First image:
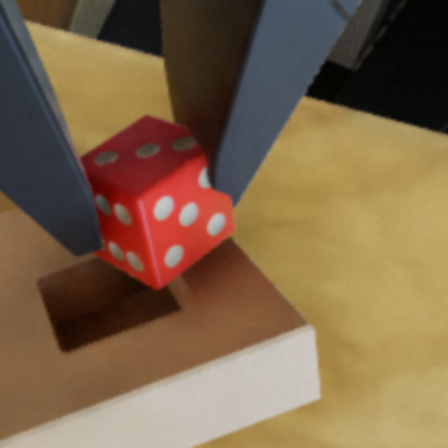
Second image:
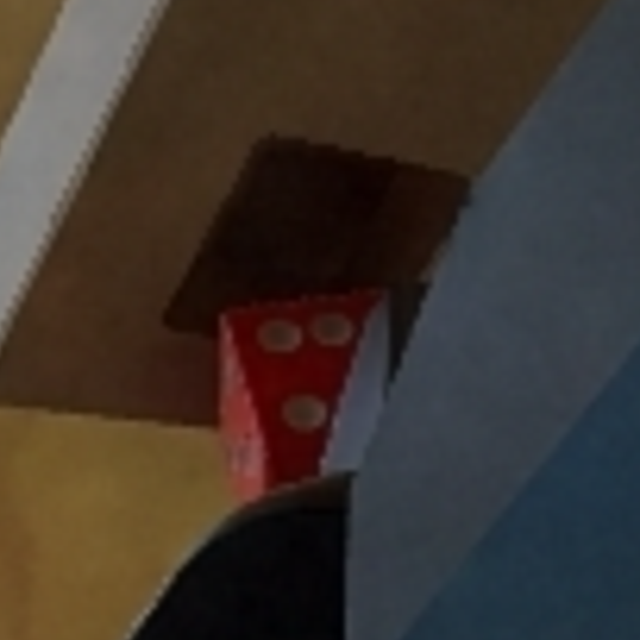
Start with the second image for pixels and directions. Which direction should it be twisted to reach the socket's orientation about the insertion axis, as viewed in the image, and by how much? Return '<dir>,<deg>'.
clockwise,24
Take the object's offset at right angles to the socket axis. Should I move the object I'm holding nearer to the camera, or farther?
I should move it nearer.
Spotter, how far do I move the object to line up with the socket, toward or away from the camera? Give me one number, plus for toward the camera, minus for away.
+9 mm
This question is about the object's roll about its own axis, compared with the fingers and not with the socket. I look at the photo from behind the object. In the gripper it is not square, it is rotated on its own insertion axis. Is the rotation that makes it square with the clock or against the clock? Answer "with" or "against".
with
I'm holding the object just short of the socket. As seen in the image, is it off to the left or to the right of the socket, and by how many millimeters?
To the left, 3 mm
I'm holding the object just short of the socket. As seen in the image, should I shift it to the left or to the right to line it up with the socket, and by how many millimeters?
To the right, 3 mm
